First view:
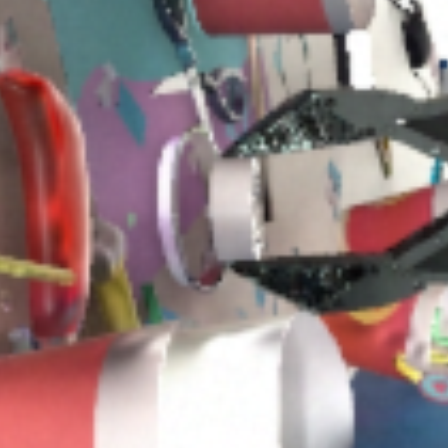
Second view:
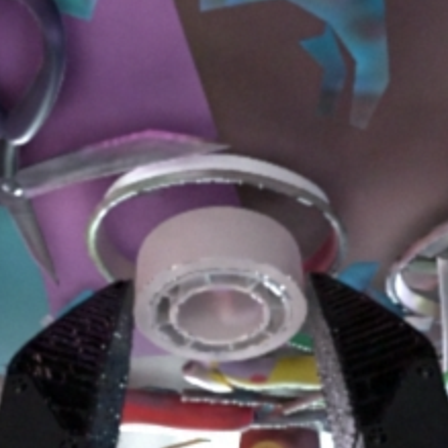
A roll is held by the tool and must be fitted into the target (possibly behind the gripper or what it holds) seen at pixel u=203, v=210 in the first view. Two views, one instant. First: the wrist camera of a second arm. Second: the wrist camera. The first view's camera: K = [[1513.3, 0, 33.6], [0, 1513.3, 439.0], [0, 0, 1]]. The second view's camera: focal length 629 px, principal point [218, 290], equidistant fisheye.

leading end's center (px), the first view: [216, 210]
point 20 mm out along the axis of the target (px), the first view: [241, 207]
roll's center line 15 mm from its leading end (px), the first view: [246, 209]
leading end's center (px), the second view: [219, 264]
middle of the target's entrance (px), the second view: [216, 256]
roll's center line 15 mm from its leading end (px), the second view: [220, 302]
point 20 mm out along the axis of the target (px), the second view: [213, 310]
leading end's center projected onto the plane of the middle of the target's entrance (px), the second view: [219, 250]
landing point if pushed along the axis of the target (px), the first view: [206, 211]
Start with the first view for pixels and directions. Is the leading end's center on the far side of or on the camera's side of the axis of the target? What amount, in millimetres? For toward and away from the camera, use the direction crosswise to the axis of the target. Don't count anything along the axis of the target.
4.1 mm to the far side
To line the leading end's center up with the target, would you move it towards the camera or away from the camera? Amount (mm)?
4.1 mm towards
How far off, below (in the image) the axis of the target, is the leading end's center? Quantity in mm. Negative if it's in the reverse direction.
0.6
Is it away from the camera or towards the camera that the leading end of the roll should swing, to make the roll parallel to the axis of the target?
away
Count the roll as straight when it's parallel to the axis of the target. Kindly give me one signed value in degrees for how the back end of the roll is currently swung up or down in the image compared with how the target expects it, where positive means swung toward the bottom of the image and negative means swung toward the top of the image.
+2°
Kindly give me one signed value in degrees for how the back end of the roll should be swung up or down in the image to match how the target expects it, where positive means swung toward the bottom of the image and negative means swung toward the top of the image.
-2°
